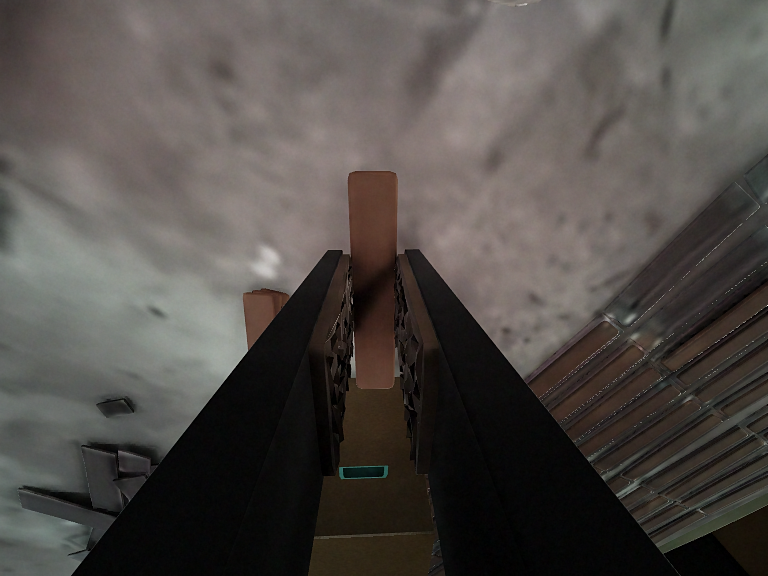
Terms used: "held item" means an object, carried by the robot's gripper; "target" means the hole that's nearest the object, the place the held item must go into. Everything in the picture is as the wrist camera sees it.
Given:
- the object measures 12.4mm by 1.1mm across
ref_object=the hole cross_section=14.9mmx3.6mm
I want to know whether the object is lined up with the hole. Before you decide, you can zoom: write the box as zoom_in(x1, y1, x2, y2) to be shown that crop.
zoom_in(200, 250, 480, 530)
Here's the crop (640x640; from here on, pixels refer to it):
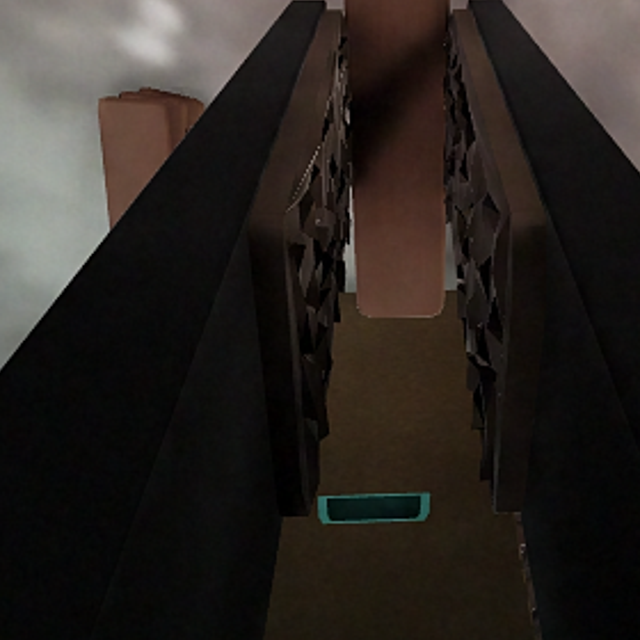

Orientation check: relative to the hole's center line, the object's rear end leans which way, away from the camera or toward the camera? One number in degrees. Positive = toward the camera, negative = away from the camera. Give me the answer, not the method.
-4

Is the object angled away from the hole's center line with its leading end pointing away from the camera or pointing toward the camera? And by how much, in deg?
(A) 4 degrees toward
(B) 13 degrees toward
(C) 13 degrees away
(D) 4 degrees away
A

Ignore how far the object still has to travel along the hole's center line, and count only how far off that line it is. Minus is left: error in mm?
4.0 mm

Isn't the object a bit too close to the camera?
No

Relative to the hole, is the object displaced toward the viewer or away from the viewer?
Away from the viewer

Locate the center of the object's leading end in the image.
[400, 317]

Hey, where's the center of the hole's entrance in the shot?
[374, 508]

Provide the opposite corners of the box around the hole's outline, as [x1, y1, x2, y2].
[326, 495, 420, 521]

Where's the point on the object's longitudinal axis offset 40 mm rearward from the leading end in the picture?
[397, 49]

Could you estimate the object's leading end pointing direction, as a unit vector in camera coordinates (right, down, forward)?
[0.00, 0.93, 0.37]

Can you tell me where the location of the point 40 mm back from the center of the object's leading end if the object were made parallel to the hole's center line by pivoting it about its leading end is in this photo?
[403, 57]

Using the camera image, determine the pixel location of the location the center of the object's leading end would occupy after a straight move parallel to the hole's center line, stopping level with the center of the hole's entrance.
[399, 471]
